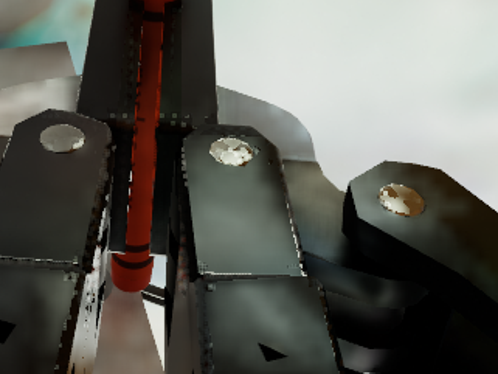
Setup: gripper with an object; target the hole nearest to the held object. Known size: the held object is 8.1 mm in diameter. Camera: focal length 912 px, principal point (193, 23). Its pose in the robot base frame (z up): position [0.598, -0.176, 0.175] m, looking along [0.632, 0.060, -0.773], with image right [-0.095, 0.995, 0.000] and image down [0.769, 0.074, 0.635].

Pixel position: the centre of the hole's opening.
(88, 283)

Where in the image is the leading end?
(131, 277)

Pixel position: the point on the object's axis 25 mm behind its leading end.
(139, 181)

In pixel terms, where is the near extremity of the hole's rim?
(86, 306)

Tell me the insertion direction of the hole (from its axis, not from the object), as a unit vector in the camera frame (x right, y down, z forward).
[-0.10, 0.77, 0.63]

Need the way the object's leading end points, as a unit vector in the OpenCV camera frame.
[-0.10, 0.83, 0.55]

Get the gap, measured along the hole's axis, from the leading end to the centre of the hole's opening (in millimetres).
3

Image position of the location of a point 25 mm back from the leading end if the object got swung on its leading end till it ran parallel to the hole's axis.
(138, 191)

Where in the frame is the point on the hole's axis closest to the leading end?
(88, 274)

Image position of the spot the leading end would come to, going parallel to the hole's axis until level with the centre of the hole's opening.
(130, 286)

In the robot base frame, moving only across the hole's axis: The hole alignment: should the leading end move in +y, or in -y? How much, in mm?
8 mm -y

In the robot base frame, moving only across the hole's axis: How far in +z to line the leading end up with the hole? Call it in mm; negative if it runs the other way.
0

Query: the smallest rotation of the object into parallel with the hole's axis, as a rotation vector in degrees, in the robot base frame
[0, 6, 0]

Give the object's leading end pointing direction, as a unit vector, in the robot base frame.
[0.99, 0.00, 0.10]

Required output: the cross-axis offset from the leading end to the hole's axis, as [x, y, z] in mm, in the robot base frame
[0.0, -8.1, -0.1]

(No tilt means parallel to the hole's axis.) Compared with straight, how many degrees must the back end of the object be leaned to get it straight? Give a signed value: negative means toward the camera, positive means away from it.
-6°

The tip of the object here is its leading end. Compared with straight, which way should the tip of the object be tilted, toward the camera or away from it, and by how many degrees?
Away from the camera, 6°
